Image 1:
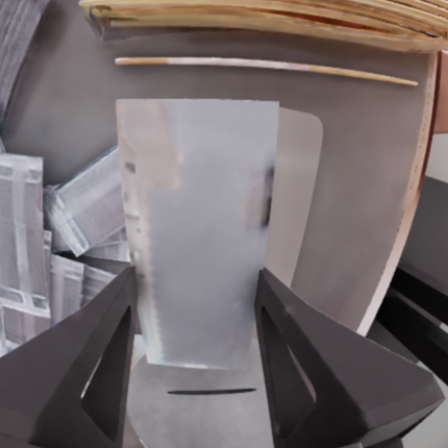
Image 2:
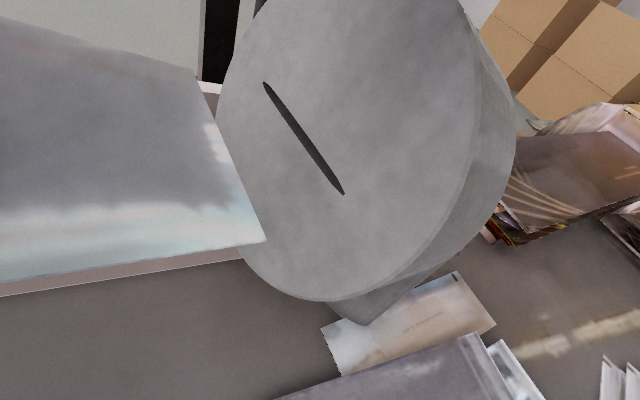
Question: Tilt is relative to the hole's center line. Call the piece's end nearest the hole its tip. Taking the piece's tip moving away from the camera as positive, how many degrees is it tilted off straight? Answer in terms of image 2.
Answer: -2°
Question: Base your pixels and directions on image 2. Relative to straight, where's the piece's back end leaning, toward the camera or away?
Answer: It's leaning away from the camera.
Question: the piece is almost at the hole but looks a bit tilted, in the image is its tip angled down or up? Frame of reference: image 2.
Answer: its tip is angled up.
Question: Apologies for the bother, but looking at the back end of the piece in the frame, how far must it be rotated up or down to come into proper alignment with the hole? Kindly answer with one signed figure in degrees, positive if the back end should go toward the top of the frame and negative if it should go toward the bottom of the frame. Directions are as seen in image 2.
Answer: +4°
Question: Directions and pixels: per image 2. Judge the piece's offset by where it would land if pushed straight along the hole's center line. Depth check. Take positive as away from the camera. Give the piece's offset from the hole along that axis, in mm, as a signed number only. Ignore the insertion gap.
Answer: -5.9
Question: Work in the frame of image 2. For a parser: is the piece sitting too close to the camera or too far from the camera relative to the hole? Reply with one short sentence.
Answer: It is too close to the camera.
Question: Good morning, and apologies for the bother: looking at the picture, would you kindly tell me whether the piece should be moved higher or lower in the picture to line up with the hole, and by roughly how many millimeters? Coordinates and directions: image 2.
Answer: Higher, by 6.7 mm
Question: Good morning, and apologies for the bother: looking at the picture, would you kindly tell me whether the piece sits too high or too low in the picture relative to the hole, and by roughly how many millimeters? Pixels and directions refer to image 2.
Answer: Too low, by 6.7 mm
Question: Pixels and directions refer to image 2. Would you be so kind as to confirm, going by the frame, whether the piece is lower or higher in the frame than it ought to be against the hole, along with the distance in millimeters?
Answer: Lower, 6.7 mm
